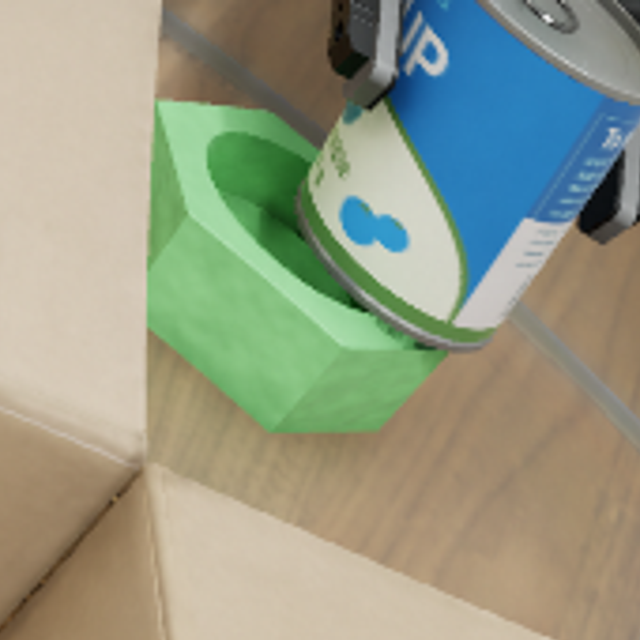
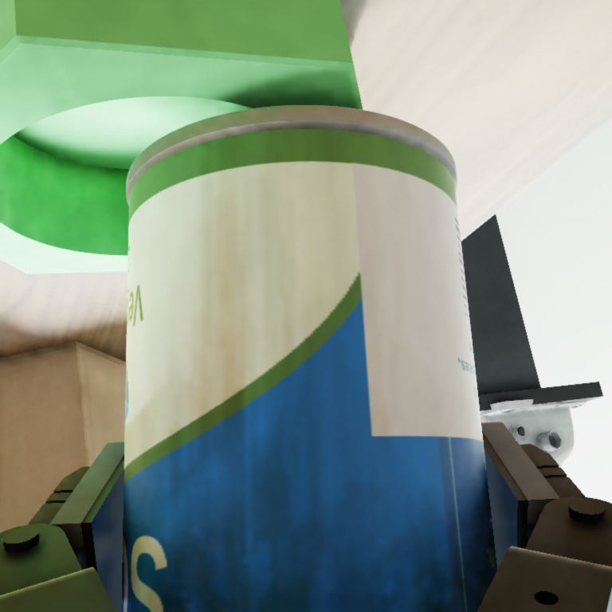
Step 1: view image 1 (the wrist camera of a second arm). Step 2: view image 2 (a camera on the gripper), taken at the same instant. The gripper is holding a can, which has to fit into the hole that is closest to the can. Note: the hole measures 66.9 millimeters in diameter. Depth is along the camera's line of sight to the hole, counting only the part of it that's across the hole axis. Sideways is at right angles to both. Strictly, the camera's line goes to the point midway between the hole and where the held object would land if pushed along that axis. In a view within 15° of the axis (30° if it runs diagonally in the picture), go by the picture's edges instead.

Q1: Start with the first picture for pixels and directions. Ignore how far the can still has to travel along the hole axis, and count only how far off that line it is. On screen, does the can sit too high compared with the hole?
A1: No

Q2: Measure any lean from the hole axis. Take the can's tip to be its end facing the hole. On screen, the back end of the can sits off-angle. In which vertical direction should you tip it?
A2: Down

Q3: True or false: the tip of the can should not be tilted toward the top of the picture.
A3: False

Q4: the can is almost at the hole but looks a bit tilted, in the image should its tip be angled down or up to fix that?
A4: its tip should be angled up.

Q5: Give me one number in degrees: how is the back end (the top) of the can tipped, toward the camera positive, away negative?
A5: +4°

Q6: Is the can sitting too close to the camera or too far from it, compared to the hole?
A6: Too far

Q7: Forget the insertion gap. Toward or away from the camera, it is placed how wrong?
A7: Too far away from the camera

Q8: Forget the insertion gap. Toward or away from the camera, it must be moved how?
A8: Toward the camera
